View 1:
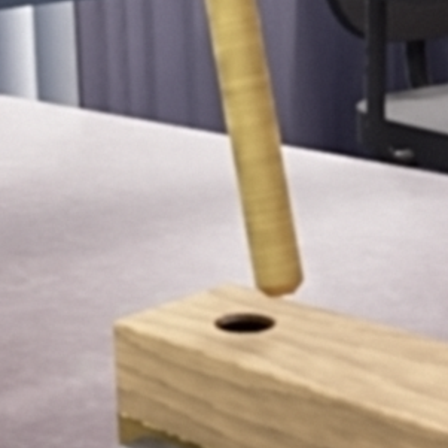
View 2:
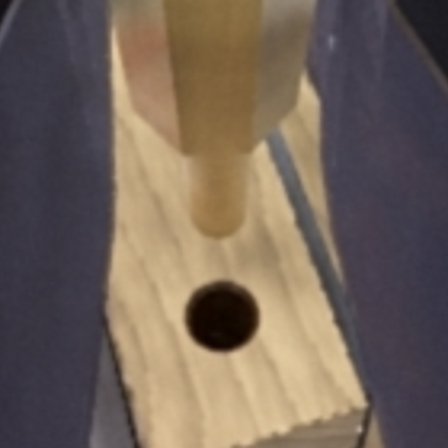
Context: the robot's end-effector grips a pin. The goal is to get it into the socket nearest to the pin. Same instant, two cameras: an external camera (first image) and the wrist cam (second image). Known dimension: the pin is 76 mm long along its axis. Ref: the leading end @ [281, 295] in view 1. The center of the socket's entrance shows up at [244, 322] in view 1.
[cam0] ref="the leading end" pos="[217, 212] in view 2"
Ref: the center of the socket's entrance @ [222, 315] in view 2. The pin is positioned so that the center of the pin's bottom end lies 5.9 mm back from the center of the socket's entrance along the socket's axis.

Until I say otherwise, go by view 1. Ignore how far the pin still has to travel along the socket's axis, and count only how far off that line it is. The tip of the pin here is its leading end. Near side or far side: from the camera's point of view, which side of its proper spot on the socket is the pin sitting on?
Near side
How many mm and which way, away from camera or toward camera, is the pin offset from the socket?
7.2 mm toward the camera.
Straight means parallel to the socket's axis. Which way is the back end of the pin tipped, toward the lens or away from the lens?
Away from the lens
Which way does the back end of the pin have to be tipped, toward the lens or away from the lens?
Toward the lens
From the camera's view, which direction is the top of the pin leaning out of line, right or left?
Left
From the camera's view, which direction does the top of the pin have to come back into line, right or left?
Right
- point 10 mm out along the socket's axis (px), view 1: [241, 245]
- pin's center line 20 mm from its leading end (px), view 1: [253, 130]
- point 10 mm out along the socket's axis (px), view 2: [221, 271]
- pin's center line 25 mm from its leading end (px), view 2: [215, 145]
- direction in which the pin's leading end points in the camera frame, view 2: [0.00, 0.41, 0.91]
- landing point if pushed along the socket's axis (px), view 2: [218, 239]
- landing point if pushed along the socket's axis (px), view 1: [283, 342]
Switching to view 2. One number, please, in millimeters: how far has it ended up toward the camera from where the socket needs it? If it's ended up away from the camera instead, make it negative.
-8.6 mm
